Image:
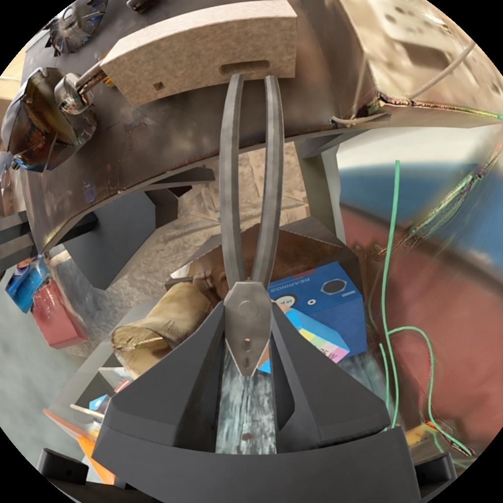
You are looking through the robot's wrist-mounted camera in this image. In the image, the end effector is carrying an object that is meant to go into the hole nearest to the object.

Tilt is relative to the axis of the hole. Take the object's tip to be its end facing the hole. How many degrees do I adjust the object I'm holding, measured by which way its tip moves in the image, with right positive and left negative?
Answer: -4°
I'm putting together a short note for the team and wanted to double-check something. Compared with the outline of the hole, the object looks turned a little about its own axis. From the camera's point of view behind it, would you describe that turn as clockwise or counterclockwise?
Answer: Clockwise
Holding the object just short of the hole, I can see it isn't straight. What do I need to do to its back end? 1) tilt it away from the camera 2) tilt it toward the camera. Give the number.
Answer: 2
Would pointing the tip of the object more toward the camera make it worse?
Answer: Yes
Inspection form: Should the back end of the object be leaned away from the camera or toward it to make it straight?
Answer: The back end should be leaned 15° toward the camera.
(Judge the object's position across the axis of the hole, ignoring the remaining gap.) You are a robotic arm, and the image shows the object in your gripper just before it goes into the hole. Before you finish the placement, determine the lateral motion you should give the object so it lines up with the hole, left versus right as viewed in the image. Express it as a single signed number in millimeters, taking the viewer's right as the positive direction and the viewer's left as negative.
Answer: -5 mm
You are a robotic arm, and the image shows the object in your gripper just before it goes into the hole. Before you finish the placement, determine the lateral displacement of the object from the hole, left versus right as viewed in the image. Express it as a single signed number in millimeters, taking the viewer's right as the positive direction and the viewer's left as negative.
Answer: +5 mm
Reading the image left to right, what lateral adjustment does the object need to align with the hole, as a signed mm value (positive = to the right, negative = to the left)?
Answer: -5 mm
